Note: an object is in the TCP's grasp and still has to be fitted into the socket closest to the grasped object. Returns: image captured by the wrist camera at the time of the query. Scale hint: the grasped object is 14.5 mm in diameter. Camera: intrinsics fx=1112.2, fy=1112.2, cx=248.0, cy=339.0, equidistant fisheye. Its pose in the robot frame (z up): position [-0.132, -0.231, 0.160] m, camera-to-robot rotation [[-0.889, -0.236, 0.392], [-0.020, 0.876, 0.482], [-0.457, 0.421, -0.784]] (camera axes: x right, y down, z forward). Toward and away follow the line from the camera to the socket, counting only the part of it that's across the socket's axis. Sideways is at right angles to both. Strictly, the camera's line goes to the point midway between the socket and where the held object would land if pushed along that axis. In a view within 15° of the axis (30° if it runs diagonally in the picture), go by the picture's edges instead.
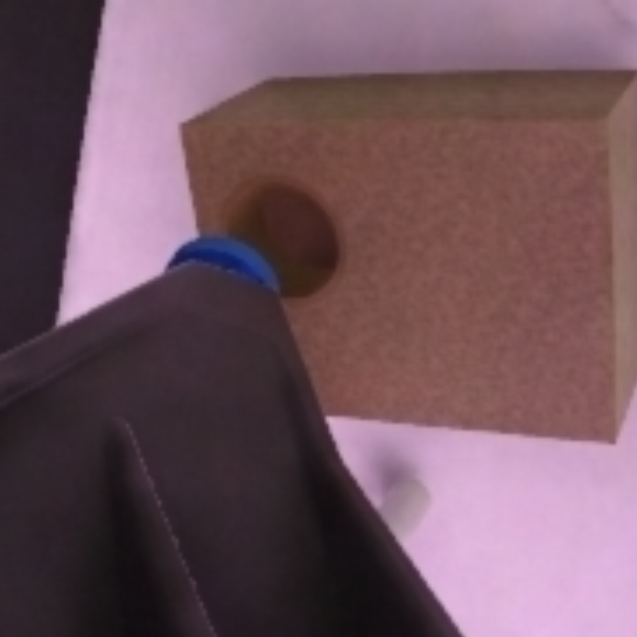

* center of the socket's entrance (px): (281, 241)
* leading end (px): (223, 285)
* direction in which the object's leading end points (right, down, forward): [0.27, -0.56, 0.79]
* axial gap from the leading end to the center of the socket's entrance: 15.5 mm
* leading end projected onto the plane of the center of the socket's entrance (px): (278, 241)
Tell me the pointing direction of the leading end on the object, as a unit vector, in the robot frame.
[0.20, -0.11, -0.97]
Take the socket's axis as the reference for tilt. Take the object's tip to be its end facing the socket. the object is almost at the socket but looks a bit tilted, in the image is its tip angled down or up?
its tip is angled up.
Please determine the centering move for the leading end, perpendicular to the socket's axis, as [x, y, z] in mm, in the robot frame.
[-0.5, -0.1, 0.0]
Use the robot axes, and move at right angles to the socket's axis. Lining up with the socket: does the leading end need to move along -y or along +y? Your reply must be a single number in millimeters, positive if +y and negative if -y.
-0.1
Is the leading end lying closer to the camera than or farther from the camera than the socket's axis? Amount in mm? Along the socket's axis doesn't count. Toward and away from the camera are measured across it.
0.4 mm farther
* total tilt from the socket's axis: 13°
